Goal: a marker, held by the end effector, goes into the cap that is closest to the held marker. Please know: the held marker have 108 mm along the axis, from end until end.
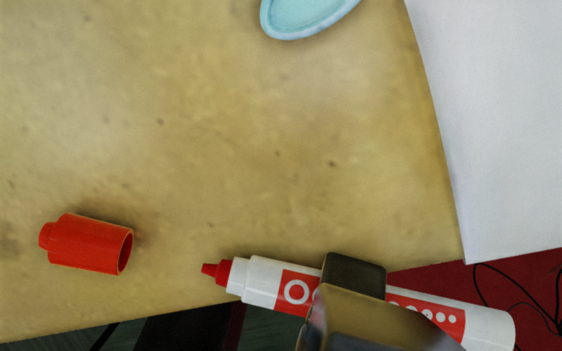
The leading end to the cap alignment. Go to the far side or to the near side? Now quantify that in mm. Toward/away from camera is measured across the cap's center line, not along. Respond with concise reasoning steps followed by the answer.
Leading end at (202, 267), cap at (125, 252)
Gap along the axis ≈ 26.7 mm
Pushed straight in, it lands at (127, 251)
Its miss has a component of 1.5 px to the far side
Scale that way ≈ 0.73 px/mm
Offset = 1.5 / 0.73 = 2.1 mm
=> 2.1 mm to the near side
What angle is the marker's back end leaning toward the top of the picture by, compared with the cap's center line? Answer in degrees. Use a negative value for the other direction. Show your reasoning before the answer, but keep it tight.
Leading end at (202, 267)
50 mm back along its center line: (341, 300)
If it were straight, that would be at (342, 298)
The difference has a component of 2.2 px toward the bottom of the picture
At about 2.93 px/mm, that's 2.2 / 2.93 = 0.8 mm
Its back end leans asin(0.8 / 50) = 1° that way, so its leading end points toward the top of the picture
=> -1
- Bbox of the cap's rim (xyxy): [118, 232, 132, 271]
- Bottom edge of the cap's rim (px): (120, 272)
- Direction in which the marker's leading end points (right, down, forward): [-0.97, -0.23, -0.01]
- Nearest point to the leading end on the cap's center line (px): (201, 268)
